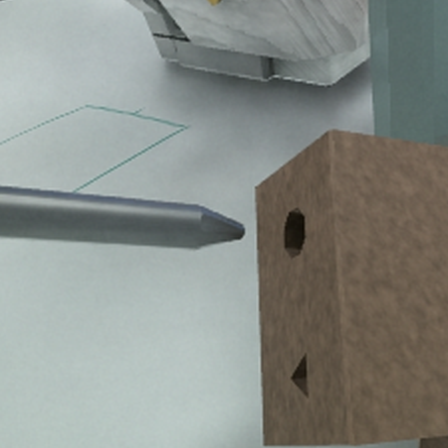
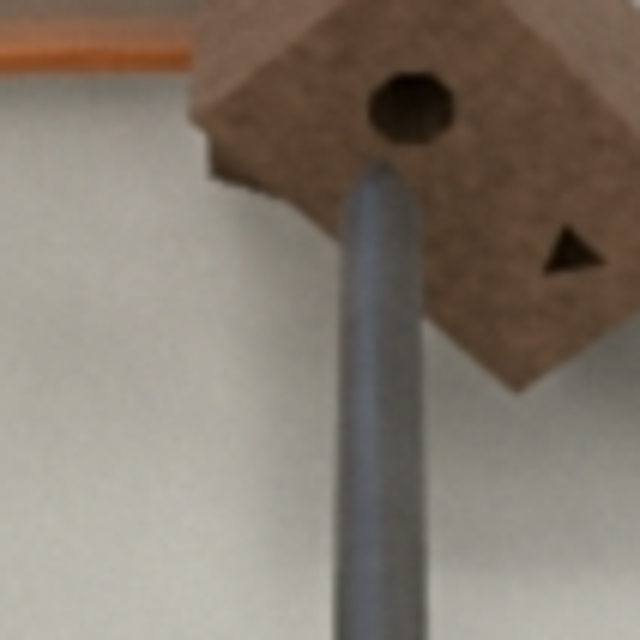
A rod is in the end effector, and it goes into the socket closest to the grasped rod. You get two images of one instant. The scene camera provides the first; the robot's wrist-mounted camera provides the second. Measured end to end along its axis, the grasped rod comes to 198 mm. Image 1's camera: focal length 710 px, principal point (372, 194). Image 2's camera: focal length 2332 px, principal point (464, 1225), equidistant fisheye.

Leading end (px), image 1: (243, 231)
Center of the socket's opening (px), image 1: (294, 232)
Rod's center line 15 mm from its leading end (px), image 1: (135, 223)
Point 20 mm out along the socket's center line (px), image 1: (152, 223)
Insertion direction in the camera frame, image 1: [0.85, 0.09, 0.52]
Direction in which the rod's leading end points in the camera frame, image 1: [0.86, 0.10, 0.50]
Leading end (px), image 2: (380, 169)
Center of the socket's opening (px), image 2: (412, 109)
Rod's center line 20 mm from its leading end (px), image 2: (379, 315)
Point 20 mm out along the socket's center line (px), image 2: (420, 247)
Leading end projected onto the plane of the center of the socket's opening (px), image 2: (378, 126)
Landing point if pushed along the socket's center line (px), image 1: (284, 234)
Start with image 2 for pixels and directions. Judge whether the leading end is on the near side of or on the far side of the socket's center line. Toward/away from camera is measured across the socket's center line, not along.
Far side
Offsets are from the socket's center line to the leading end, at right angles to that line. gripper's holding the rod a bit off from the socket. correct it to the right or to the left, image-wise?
to the right
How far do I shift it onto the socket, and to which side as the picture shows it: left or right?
2.8 mm to the right
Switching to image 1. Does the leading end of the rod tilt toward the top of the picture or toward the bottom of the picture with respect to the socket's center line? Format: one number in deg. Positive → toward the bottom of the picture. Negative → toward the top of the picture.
+1
